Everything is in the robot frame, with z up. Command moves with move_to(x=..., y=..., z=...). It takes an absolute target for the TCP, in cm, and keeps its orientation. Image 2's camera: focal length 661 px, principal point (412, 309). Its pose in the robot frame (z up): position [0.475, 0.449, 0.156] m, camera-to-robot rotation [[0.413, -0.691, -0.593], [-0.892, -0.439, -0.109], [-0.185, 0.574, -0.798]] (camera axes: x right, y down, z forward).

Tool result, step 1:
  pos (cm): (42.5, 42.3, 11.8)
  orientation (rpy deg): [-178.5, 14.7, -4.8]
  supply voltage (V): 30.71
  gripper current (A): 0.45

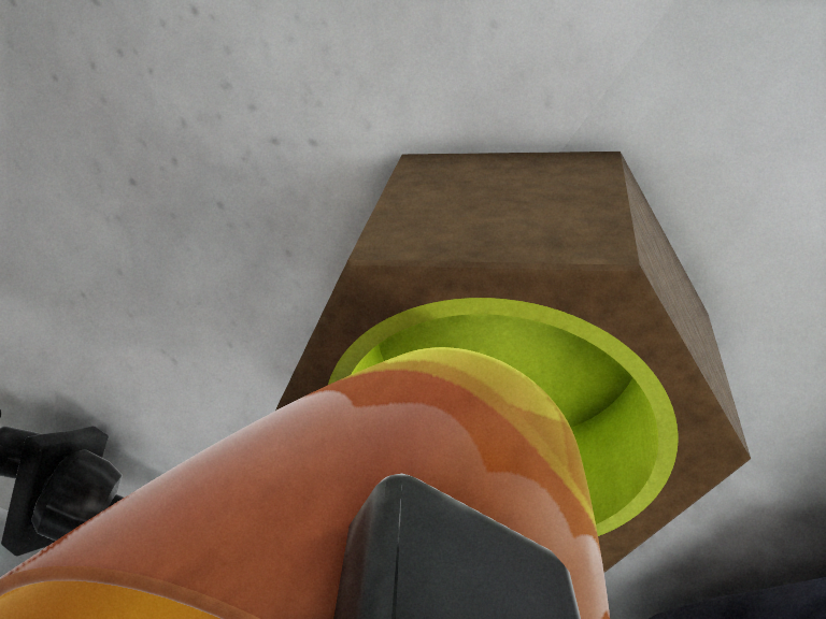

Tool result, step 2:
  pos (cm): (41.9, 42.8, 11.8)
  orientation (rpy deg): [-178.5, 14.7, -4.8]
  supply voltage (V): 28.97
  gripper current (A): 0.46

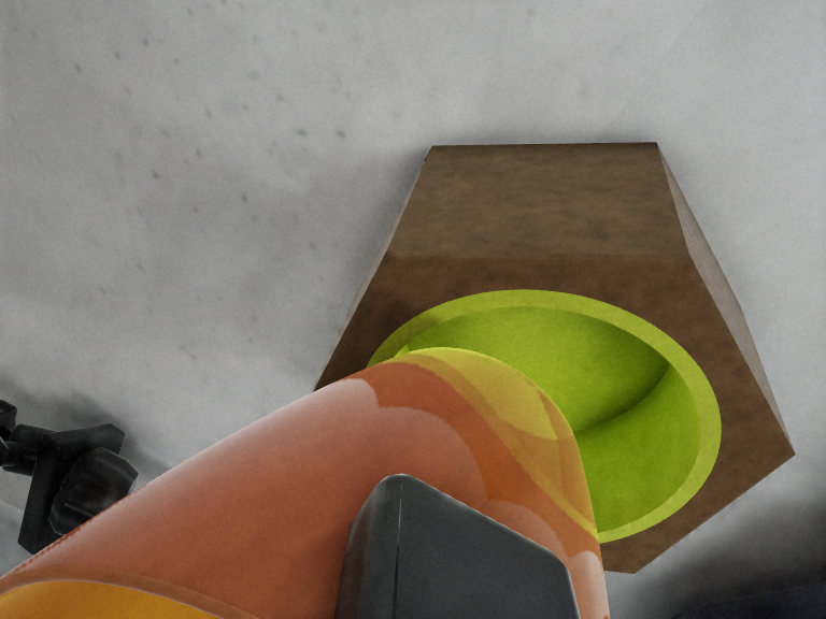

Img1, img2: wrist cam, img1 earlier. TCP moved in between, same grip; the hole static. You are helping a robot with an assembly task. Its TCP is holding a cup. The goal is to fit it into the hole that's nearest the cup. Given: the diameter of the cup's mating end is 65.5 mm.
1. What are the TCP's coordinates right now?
(41.9, 42.8, 11.8)
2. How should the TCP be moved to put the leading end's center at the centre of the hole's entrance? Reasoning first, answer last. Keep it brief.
Now at (41.9, 42.8, 11.8)
Move by (0.3, -1.4, -1.1)
x: 41.9 + 0.3 = 42.2
y: 42.8 - 1.4 = 41.4
z: 11.8 - 1.1 = 10.7
Answer: move_to(x=42.2, y=41.4, z=10.7)
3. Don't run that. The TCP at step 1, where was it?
(42.5, 42.3, 11.8)
